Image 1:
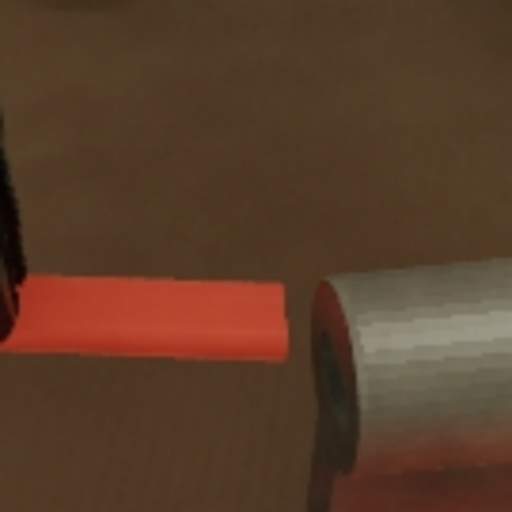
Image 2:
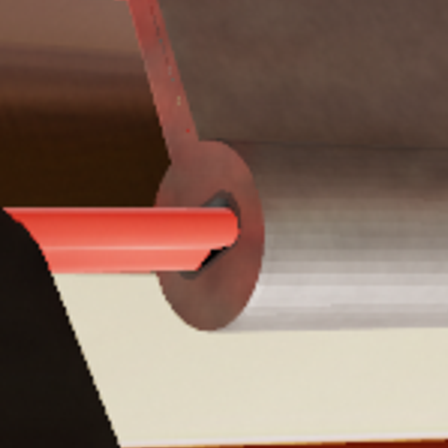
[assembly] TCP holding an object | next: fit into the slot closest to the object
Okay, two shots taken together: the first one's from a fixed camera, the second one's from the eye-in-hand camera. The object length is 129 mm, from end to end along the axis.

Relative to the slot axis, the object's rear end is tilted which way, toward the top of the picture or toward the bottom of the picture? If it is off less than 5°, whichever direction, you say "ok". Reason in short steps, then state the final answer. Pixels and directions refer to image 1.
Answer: Leading end at (282, 322)
10 mm back along its center line: (144, 316)
If it were straight, that would be at (145, 335)
The difference has a component of 18.9 px toward the top of the picture
At about 13.61 px/mm, that's 18.9 / 13.61 = 1.4 mm
Its rear end leans asin(1.4 / 10) = 8° that way, so its leading end points toward the bottom of the picture
Answer: up
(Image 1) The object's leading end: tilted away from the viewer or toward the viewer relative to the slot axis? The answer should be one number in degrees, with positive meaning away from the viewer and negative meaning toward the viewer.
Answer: -1
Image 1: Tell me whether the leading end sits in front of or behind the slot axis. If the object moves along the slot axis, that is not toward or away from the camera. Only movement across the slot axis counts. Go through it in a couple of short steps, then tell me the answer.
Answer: Image 1: leading end at (282, 322), slot at (333, 376)
Image 2: leading end at (207, 239), slot at (206, 235)
Let g be the gap along the axis, d the offset away from image 1's camera, and s the offset downward in image 1
s ≈ -4.3 mm
In image 1 it looks 3.0 mm out along the axis: 0.98 g + 0.21 d + 0.01 s = 3.0
In image 2 it looks 0.3 mm across the axis (down is positive): -0.98 d - 0.22 s = 0.3
Solving: g = 3.0 mm, d = 0.7 mm
Answer: behind
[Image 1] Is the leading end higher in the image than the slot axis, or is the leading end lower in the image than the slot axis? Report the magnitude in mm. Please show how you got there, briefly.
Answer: Leading end at (282, 322), slot at (333, 376)
Gap along the axis ≈ 3.0 mm
Pushed straight in, it lands at (324, 317)
Its miss has a component of 59.3 px toward the top of the picture
Scale that way ≈ 13.88 px/mm
Offset = 59.3 / 13.88 = 4.3 mm
Answer: higher, 4.3 mm
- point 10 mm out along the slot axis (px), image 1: (193, 390)
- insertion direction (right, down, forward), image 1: [0.99, -0.10, -0.07]
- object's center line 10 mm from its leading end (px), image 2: (103, 240)
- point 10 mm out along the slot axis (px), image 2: (92, 234)
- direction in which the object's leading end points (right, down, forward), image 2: [0.74, 0.02, 0.67]
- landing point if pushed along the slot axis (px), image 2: (241, 239)
